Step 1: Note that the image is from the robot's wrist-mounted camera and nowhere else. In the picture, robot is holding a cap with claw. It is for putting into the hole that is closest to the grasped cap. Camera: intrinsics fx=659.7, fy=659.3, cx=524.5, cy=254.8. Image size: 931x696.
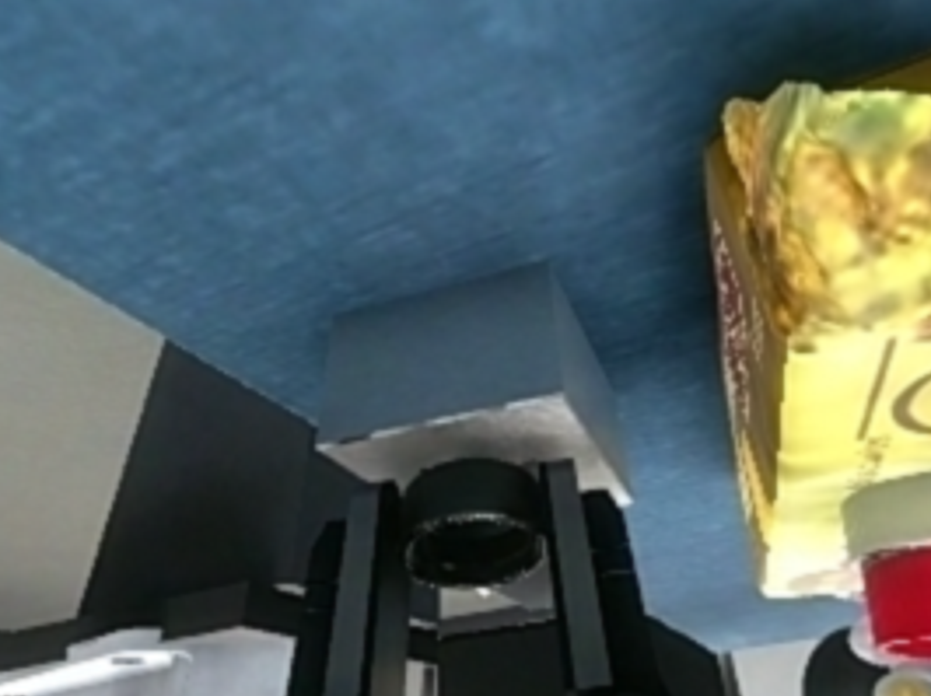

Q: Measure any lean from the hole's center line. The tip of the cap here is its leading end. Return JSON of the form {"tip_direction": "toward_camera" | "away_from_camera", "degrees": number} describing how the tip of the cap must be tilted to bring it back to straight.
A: {"tip_direction": "toward_camera", "degrees": 11.8}
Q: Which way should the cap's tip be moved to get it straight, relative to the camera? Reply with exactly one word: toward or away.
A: toward
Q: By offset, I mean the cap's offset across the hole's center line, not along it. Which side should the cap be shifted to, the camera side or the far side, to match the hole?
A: The far side, 8.5 mm.
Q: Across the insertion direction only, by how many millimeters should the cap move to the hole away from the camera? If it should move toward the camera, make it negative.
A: +8.5 mm
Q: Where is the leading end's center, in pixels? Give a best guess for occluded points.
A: x=472, y=494
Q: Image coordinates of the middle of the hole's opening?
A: x=482, y=480
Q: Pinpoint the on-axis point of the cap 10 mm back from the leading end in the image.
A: x=473, y=544
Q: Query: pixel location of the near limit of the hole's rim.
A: x=482, y=453
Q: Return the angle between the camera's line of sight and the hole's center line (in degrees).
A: 69.8°
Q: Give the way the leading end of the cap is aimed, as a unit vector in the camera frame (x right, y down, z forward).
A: [-0.08, -0.63, 0.77]
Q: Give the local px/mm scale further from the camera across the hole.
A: 1.8
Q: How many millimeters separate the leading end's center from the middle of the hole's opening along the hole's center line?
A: 5.8 mm
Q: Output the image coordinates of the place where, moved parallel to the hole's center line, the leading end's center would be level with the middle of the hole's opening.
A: x=471, y=464
